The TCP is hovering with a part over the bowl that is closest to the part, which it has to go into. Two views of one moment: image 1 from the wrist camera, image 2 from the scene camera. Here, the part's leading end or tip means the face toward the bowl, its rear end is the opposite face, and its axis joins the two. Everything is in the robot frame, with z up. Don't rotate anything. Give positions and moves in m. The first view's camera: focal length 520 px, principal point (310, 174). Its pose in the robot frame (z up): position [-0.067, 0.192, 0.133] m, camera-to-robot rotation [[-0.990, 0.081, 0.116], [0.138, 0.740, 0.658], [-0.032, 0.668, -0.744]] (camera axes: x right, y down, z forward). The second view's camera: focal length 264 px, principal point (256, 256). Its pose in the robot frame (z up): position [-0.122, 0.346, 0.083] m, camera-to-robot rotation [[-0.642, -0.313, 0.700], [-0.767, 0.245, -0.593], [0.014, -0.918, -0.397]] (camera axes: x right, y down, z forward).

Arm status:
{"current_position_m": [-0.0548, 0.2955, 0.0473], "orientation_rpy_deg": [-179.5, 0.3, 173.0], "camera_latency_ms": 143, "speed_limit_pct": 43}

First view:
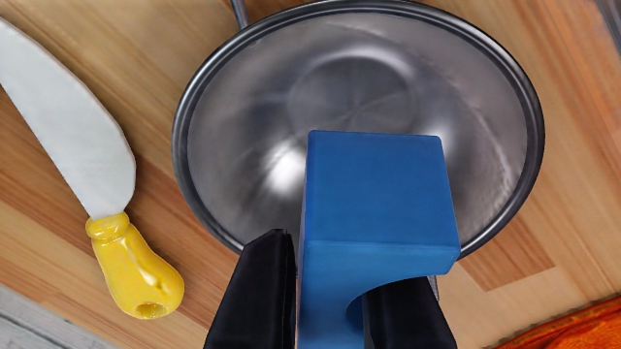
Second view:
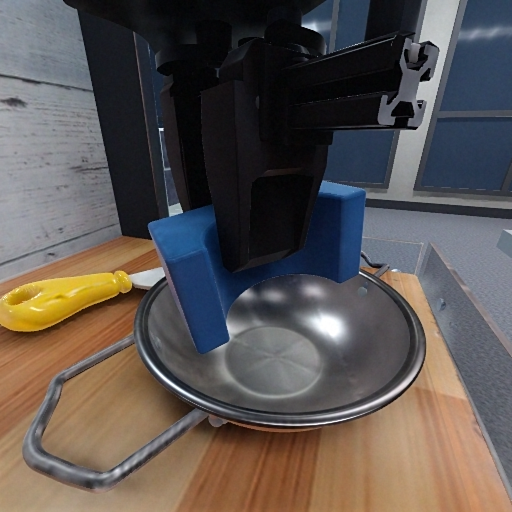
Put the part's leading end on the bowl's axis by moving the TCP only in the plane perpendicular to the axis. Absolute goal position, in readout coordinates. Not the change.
[-0.0543, 0.2899, 0.0473]
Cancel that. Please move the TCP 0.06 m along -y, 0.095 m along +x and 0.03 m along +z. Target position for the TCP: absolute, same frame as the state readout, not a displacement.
[0.0402, 0.2355, 0.0773]
